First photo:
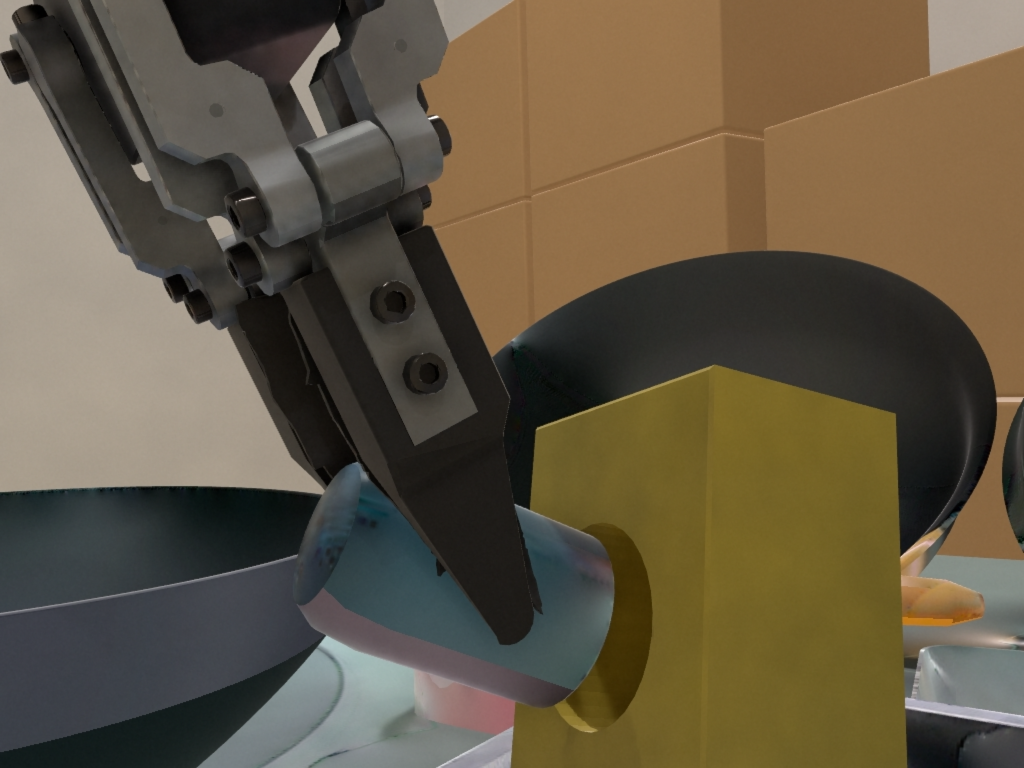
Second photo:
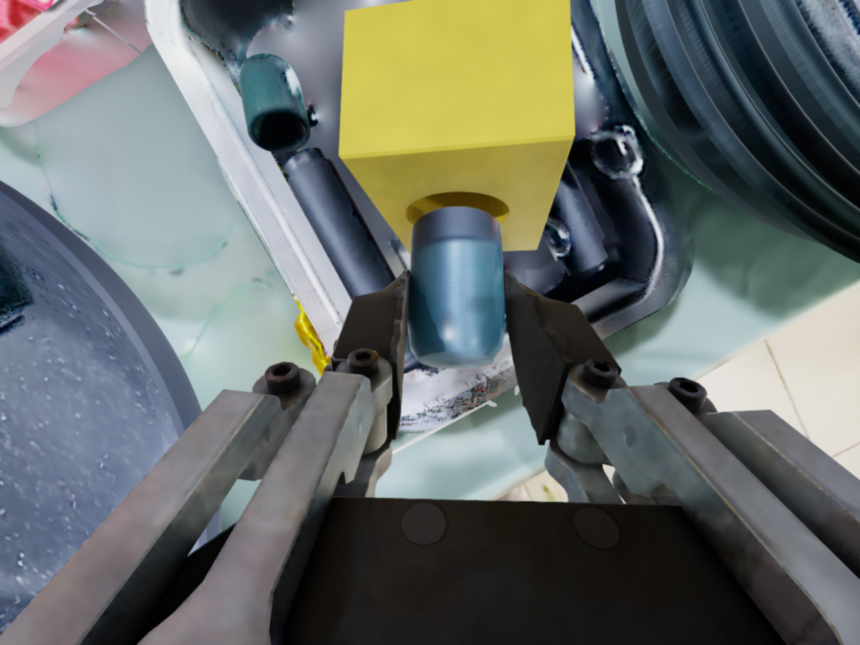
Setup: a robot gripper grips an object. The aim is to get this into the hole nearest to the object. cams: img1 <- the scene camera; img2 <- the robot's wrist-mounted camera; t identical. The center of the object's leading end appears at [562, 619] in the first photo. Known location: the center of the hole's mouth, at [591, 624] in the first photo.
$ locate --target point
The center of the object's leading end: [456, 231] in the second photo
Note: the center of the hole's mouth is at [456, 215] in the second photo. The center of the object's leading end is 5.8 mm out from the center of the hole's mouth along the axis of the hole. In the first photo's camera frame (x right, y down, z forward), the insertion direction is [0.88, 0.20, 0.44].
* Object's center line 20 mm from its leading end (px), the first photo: [462, 583]
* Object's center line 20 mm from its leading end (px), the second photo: [456, 286]
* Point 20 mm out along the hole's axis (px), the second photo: [456, 273]
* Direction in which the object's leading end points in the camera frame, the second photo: [0.03, -0.95, 0.32]
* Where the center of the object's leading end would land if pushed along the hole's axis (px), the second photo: [456, 215]
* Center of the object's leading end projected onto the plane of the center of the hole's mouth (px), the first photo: [591, 623]
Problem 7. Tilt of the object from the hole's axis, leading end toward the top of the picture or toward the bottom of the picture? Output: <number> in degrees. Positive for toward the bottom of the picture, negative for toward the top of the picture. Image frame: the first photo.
11
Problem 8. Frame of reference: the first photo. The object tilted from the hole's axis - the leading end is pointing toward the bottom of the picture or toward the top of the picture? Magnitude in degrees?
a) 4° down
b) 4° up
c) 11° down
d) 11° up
c
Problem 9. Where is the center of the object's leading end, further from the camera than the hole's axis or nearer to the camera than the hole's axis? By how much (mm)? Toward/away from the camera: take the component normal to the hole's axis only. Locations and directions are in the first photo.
Further, 0.1 mm
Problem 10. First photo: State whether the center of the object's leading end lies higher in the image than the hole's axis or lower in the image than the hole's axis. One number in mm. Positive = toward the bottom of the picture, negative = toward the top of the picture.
-0.2
